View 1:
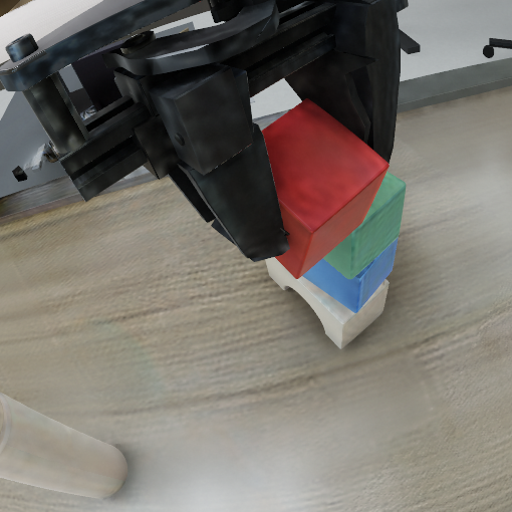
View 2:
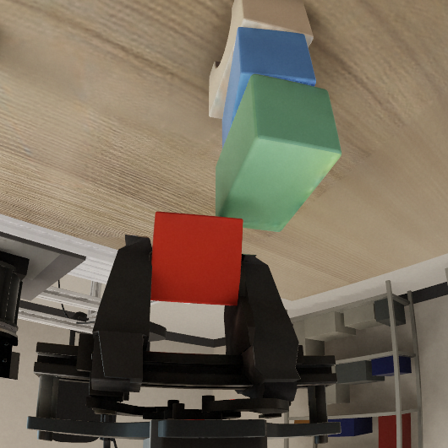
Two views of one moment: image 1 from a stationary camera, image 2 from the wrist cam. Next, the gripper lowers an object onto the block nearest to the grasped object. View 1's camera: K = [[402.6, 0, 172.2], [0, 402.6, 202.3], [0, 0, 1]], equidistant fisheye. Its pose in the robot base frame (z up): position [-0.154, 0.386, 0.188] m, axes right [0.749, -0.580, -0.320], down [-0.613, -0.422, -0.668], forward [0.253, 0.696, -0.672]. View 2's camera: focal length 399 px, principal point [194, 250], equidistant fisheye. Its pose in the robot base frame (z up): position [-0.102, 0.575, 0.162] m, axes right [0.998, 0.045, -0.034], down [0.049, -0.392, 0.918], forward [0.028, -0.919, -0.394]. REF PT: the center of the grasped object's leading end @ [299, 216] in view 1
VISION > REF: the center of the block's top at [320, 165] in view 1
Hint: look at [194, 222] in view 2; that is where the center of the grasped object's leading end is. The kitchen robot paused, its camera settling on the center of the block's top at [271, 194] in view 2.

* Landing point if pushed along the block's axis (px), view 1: [301, 229]
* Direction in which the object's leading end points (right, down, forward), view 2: [0.06, -0.99, 0.13]
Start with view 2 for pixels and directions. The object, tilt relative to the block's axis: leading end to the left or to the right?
Right
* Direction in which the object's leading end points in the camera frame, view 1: [0.16, 0.52, 0.84]
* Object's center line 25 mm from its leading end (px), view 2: [190, 290]
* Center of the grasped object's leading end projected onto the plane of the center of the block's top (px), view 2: [195, 208]
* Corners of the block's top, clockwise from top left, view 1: [240, 153], [293, 117], [408, 181], [353, 233]
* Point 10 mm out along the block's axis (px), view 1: [317, 144]
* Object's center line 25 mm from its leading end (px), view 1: [309, 168]
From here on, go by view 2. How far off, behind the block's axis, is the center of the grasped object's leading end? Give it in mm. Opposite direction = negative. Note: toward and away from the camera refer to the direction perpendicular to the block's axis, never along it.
9.1
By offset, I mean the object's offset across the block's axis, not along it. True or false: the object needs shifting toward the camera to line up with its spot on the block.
True
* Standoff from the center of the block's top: 6.2 mm
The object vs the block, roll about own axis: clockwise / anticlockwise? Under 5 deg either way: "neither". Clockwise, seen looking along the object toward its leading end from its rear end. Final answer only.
neither
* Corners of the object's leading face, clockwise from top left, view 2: [155, 210], [243, 218], [226, 232], [153, 226]
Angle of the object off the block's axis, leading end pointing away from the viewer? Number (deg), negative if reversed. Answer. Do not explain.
-16
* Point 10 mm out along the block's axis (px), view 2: [272, 219]
